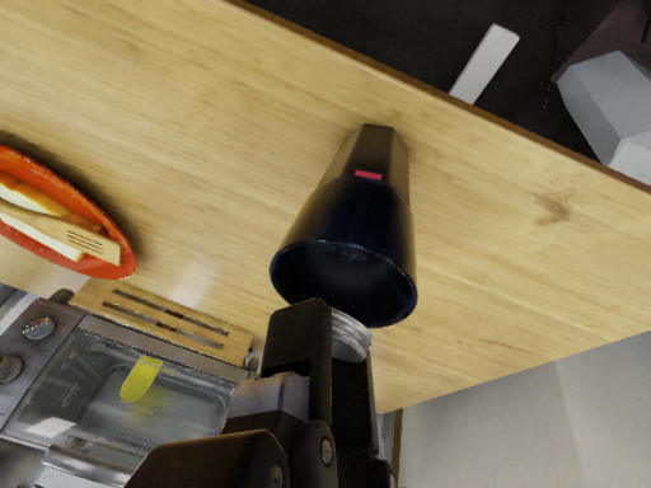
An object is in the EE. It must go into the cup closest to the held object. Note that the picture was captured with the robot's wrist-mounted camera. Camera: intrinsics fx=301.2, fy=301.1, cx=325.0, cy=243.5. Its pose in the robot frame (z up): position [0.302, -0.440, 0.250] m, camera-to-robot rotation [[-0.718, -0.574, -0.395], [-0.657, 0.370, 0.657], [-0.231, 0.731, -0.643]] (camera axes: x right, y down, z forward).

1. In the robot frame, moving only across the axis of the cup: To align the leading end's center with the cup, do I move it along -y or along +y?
+y
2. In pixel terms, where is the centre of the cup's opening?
x=339, y=291
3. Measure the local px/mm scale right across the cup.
1.9
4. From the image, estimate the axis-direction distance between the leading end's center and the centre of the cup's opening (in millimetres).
30.7 mm
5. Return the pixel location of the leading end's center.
x=333, y=322
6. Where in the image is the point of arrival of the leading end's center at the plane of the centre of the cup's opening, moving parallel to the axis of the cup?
x=348, y=260
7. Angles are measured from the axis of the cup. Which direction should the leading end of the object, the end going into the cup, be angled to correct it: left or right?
left
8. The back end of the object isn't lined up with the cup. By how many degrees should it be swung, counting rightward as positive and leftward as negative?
+9.7°
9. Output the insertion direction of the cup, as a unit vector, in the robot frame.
[0.00, 0.00, -1.00]
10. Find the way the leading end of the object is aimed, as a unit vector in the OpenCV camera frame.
[0.40, -0.77, 0.49]
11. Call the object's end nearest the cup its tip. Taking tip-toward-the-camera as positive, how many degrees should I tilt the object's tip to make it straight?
-9.1 degrees
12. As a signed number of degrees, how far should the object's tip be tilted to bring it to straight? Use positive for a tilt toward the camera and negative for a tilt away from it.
-9.1°
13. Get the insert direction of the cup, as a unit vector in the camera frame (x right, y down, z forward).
[0.23, -0.73, 0.64]
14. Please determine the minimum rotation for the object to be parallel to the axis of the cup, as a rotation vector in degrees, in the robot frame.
[13, -2, 0]
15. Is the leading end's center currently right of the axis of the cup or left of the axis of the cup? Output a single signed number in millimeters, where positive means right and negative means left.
0.7
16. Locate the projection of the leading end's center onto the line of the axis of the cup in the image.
x=325, y=348
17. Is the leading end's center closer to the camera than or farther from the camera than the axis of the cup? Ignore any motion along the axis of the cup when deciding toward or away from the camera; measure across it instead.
closer
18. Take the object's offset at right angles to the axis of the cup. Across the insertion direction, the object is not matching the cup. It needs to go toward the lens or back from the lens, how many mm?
Back from the lens, 26.9 mm.
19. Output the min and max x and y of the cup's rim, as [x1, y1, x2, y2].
[272, 243, 413, 327]
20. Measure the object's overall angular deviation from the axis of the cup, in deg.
13.3 degrees
